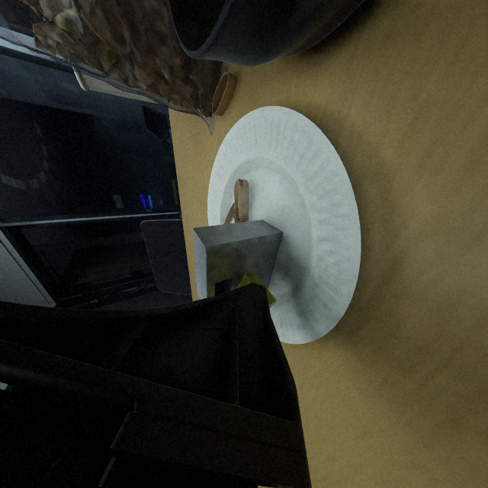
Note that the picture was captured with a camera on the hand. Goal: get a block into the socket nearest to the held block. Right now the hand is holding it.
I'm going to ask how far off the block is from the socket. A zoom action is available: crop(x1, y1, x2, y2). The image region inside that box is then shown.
crop(210, 240, 310, 340)
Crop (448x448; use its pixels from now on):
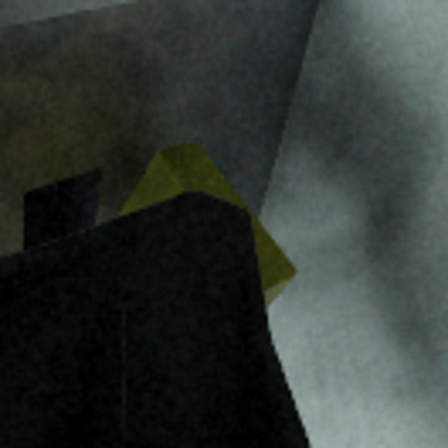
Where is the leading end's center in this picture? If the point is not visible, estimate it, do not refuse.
(150, 186)
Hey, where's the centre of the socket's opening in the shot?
(60, 235)
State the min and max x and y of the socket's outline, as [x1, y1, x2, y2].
[21, 166, 101, 299]
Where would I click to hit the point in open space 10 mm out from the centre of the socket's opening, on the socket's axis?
(81, 271)
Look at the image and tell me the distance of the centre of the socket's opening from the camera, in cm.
14.3 cm
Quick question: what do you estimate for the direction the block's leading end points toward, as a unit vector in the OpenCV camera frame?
[-0.54, -0.63, 0.56]
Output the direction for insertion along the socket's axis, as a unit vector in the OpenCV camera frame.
[-0.52, -0.48, 0.71]
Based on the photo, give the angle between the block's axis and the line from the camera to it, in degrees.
67.6°
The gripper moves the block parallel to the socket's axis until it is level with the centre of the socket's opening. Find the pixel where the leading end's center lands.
(138, 171)
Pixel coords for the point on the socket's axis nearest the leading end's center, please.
(70, 252)
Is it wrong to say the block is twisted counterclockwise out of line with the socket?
Yes
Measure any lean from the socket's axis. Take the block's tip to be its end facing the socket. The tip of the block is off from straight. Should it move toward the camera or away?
away
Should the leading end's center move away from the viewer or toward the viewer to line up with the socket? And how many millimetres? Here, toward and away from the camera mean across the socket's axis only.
Away, 2 mm
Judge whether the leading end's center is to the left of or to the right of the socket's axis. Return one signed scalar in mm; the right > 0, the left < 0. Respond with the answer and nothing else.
+21
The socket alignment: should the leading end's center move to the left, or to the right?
Left
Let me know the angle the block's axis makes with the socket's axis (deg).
12.2°
